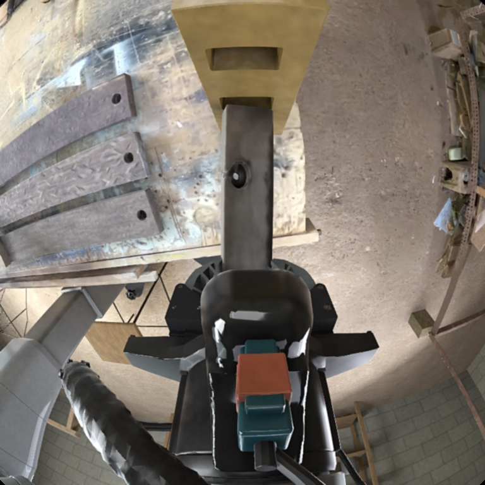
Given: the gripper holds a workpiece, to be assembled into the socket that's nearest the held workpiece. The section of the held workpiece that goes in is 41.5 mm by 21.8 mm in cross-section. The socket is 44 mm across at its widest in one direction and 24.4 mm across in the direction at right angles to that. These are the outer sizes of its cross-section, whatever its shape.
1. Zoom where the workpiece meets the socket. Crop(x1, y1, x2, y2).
crop(120, 60, 340, 280)
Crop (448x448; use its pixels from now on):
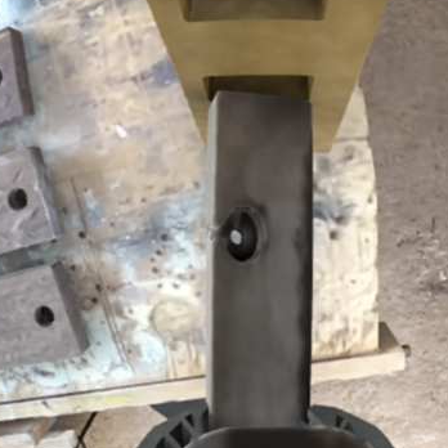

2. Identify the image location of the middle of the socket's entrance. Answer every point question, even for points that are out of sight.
x=258, y=88

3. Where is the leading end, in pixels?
x=258, y=100

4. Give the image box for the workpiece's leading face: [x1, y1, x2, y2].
[208, 88, 310, 113]

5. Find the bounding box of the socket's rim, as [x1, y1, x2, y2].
[201, 75, 314, 101]

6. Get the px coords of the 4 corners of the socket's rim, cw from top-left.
x=201, y=76, x=314, y=75, x=309, y=101, x=208, y=101

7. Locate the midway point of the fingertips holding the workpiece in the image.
x=261, y=418

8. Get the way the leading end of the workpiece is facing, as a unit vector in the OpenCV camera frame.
[0.00, -0.98, -0.18]

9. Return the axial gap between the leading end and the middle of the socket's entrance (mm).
1.3 mm

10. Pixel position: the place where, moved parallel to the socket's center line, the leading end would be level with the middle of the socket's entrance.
x=258, y=98

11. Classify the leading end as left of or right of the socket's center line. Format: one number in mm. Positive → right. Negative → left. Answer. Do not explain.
-0.1

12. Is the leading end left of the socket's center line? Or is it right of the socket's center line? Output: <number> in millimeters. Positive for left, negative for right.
+0.1

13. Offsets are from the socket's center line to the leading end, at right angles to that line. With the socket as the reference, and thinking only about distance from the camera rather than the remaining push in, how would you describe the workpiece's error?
Further from the camera than the target

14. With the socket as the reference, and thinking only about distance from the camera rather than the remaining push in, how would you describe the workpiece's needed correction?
Closer to the camera

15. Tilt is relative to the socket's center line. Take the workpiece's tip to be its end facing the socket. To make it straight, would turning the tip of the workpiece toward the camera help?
No

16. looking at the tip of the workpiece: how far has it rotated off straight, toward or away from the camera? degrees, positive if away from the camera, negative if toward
-3.9°

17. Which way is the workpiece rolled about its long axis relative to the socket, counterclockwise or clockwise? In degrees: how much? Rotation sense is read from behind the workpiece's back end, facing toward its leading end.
clockwise, 15.2°

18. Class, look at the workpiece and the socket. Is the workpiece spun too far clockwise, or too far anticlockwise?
clockwise

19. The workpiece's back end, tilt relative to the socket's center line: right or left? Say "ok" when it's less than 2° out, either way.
ok

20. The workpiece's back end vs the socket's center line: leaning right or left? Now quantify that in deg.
right, 0.3°

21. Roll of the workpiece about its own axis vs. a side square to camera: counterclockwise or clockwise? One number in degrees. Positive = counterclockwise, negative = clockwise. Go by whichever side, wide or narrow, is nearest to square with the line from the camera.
-14.0

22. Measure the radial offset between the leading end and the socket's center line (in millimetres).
9.7 mm
